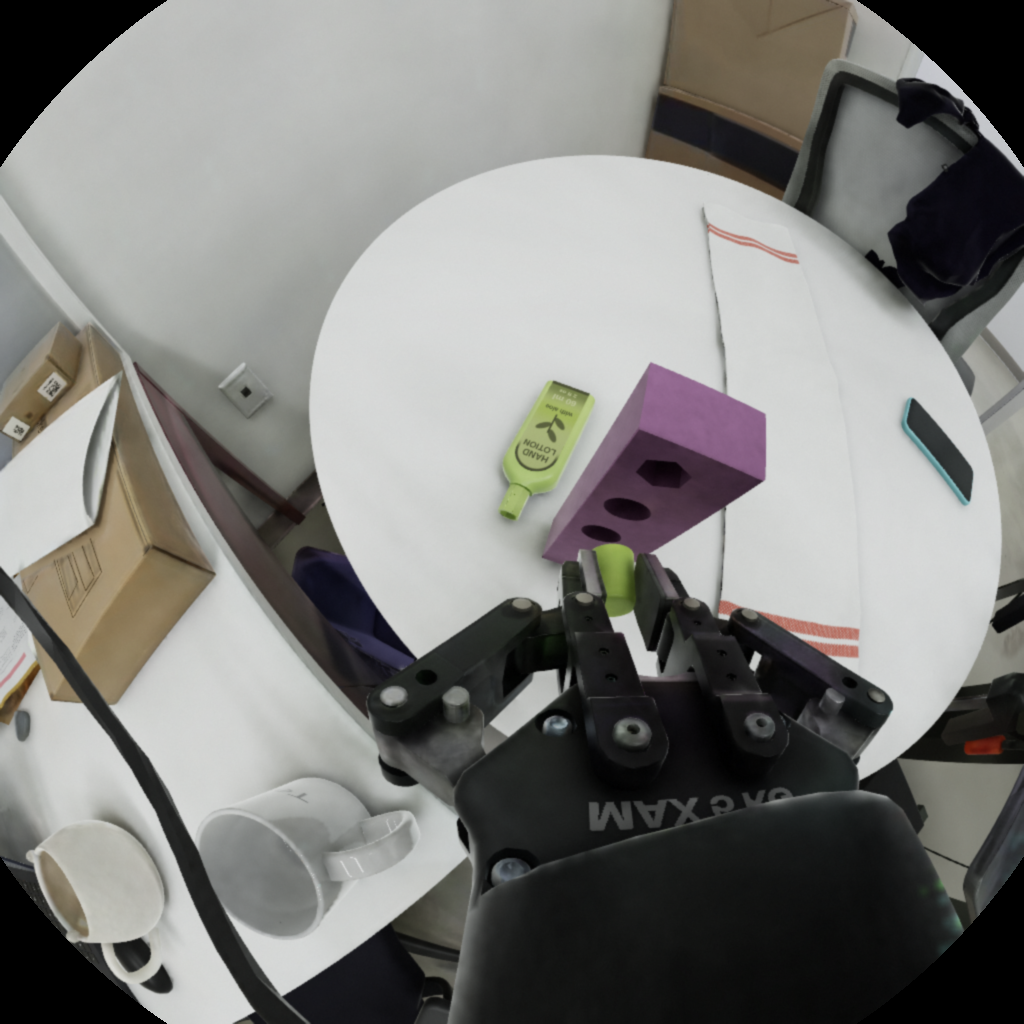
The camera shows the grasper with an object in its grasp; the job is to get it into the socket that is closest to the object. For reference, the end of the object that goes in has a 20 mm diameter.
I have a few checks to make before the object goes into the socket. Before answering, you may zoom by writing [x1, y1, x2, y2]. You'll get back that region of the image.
[540, 480, 720, 660]
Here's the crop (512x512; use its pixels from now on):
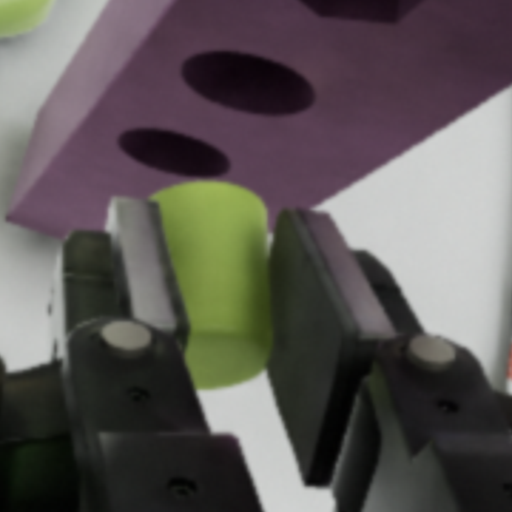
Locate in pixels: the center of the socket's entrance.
[247, 84]
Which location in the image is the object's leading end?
[200, 216]
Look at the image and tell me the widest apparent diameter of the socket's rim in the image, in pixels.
137 px
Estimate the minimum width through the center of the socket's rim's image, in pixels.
57 px
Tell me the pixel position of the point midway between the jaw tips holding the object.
[206, 264]
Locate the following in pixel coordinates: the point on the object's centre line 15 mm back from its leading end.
[206, 306]
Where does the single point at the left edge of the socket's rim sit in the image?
[180, 69]
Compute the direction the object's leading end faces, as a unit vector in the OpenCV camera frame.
[0.07, -0.78, 0.62]
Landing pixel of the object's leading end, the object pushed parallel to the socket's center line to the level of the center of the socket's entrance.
[230, 91]
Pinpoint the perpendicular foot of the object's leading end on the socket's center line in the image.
[218, 212]
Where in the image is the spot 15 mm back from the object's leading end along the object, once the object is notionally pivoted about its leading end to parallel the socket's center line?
[176, 313]
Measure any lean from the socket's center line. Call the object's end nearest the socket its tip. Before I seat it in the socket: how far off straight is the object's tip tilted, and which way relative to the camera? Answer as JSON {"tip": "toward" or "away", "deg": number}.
{"tip": "away", "deg": 15}
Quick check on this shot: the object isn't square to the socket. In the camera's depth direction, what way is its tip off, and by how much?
Away from the camera, 15°
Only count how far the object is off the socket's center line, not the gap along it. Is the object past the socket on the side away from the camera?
Yes
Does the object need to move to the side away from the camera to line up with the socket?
No
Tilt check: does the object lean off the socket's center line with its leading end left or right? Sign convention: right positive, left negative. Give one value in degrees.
-15
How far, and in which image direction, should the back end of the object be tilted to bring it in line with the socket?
15° to the left
